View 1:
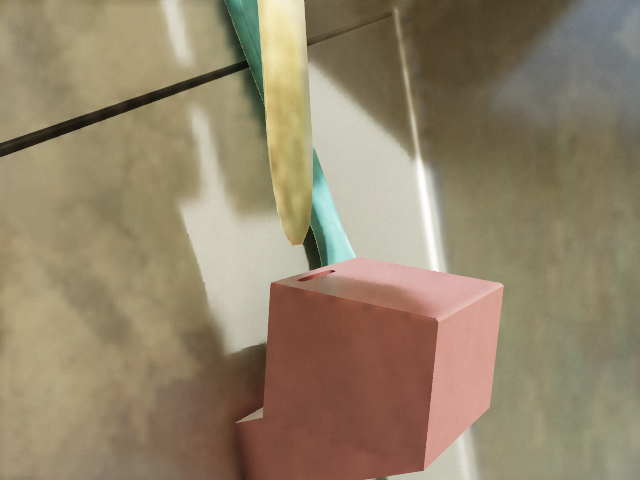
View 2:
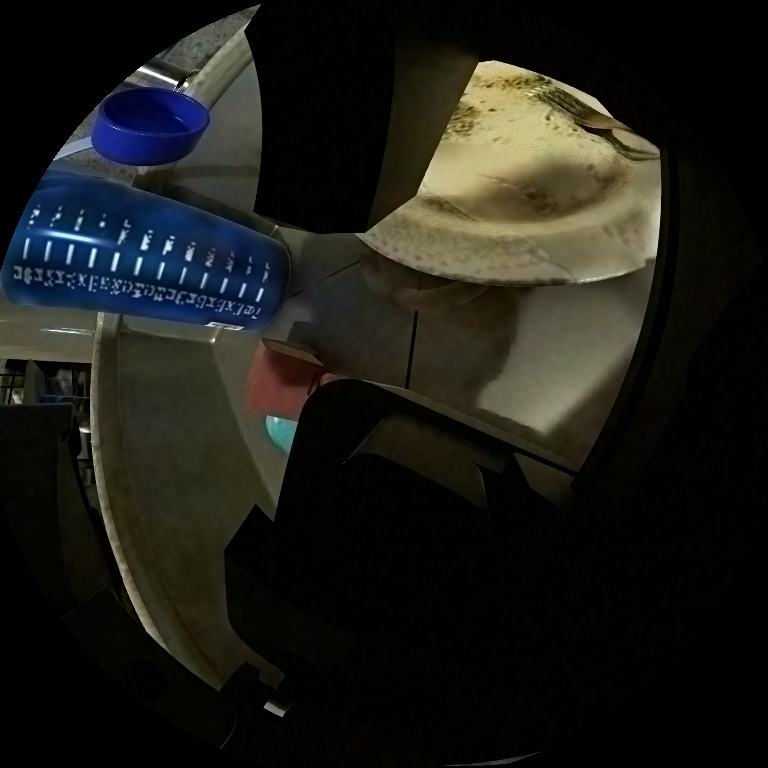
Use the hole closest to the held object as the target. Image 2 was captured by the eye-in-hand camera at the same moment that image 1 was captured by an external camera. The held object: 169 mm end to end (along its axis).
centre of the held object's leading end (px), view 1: [297, 244]
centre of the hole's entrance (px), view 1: [316, 275]
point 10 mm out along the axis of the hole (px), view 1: [319, 233]
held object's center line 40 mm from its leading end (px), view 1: [287, 66]
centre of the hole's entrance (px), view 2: [312, 384]
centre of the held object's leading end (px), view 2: [321, 378]
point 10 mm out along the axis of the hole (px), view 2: [316, 390]
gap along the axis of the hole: 8 mm
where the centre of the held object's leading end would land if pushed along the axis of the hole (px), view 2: [317, 374]
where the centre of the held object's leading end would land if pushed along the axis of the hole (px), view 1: [294, 279]
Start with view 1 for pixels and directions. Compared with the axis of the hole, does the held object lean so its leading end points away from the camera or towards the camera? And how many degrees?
towards, 8°
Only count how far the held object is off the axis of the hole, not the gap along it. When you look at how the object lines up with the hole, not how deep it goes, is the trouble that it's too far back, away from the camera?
No
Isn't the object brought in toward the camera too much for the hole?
Yes
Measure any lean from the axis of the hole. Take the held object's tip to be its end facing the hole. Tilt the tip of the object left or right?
Left
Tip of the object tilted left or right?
Right
